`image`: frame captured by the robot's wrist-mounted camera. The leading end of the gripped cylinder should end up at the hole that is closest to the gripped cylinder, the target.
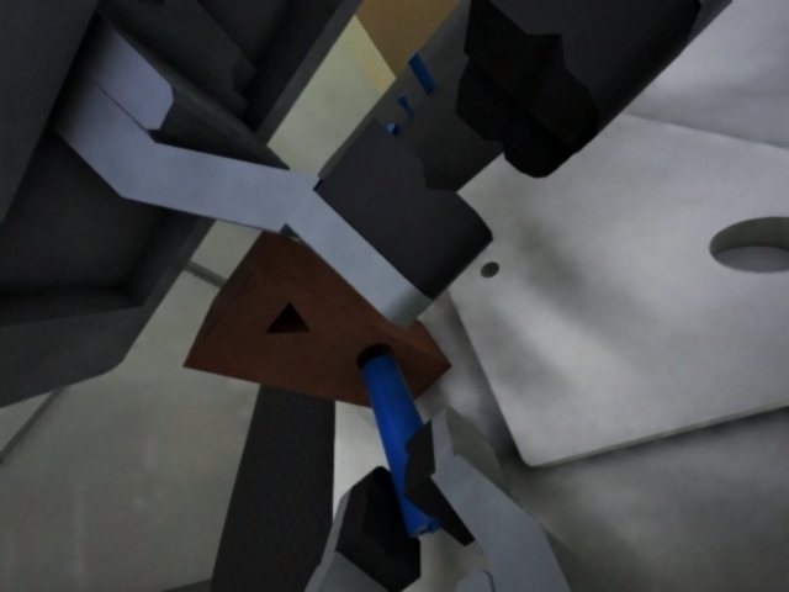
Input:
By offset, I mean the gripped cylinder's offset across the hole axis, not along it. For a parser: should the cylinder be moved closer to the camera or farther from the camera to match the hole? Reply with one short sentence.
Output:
It should be moved closer to the camera.
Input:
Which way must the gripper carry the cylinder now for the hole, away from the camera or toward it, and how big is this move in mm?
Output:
Toward the camera, 4 mm.
